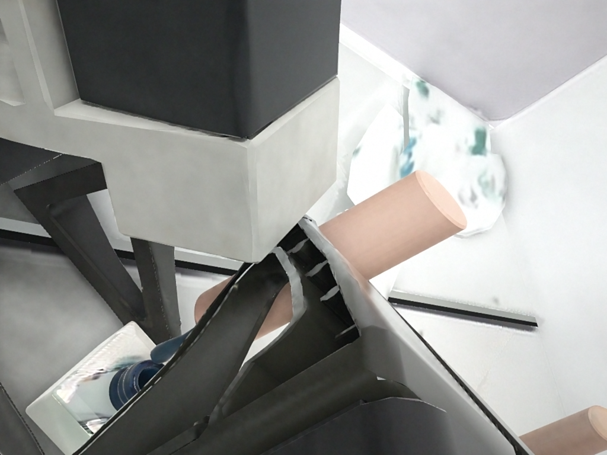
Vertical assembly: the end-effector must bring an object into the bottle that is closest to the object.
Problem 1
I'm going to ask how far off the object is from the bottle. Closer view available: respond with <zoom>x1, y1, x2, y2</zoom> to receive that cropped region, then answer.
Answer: <zoom>90, 300, 210, 420</zoom>
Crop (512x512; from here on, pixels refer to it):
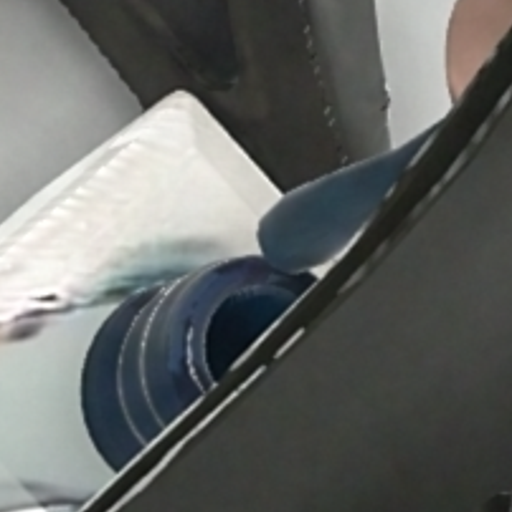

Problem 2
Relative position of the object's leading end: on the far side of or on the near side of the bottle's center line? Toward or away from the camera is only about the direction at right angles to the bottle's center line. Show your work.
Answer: Leading end at (276, 244), bottle at (269, 344)
Gap along the axis ≈ 3.3 mm
Pushed straight in, it lands at (254, 258)
Its miss has a component of 25.8 px to the far side
Scale that way ≈ 15.72 px/mm
Offset = 25.8 / 15.72 = 1.6 mm
Final answer: far side

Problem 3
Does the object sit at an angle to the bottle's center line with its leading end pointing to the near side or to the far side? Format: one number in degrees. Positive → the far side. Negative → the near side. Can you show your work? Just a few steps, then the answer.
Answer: If it were straight, the object would be seen about 28° from end-on
It's seen about 41° from end-on
Its tail end leans 41 - 28 = 13° to the far side, so its leading end points to the near side
Final answer: -13
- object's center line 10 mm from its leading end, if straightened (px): (351, 200)
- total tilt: 13°
